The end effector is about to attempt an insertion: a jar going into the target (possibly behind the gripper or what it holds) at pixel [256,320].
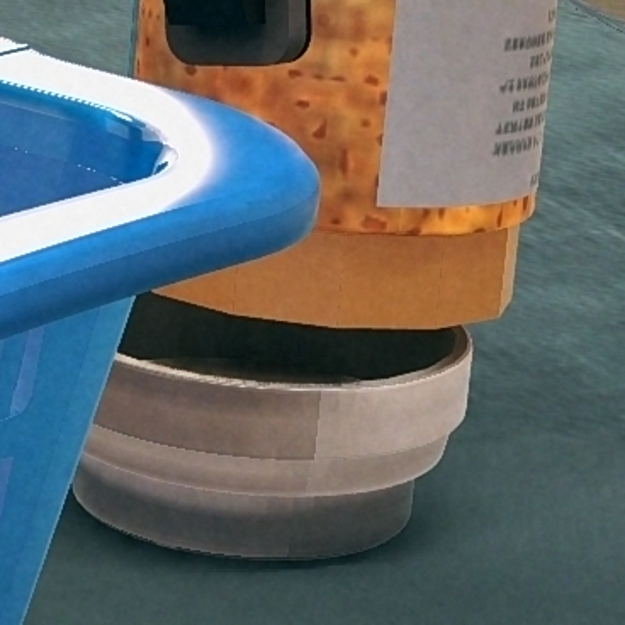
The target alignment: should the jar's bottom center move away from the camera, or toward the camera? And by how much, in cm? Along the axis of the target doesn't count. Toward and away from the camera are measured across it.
Toward, 0.47 cm

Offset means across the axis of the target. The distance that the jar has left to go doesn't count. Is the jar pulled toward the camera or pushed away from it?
pushed

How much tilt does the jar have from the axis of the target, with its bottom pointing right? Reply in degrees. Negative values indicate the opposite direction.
0

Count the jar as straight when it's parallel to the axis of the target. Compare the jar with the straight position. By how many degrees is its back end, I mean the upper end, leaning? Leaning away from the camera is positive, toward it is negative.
+4°

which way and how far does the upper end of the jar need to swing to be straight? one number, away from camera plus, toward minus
-4°

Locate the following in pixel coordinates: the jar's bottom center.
[318, 284]

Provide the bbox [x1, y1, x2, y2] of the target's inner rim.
[60, 263, 454, 383]

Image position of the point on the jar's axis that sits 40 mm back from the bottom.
[341, 39]

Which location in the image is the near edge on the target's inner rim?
[249, 381]

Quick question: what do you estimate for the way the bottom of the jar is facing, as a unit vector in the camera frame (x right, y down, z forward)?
[-0.09, 0.97, 0.23]

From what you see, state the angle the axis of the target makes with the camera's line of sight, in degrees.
73°

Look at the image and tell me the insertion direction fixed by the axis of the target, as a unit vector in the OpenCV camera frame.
[-0.09, 0.95, 0.31]

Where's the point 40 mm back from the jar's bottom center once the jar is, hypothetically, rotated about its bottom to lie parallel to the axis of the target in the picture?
[341, 42]

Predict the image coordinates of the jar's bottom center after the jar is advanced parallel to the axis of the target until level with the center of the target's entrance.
[315, 318]
